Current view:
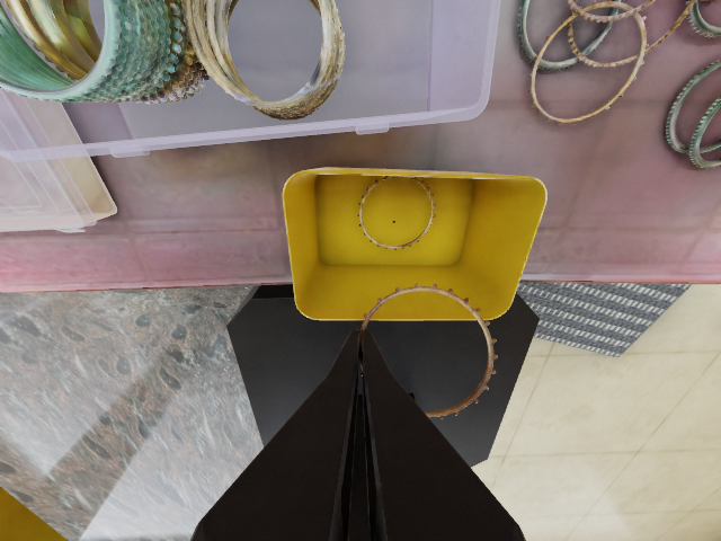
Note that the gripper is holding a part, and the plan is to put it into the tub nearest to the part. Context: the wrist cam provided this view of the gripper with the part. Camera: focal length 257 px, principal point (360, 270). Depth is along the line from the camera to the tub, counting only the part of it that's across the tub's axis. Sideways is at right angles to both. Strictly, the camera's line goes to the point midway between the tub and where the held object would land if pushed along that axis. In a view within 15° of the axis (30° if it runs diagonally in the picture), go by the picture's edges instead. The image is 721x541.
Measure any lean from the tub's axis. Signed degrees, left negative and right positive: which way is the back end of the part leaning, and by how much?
-2°
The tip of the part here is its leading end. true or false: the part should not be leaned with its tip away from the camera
true
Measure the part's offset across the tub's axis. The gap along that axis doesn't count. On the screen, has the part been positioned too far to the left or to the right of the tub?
It has been positioned too far to the left.
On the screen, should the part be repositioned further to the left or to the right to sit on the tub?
It should be repositioned further to the right.
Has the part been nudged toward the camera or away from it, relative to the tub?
Away from it
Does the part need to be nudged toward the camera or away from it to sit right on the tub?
Toward it
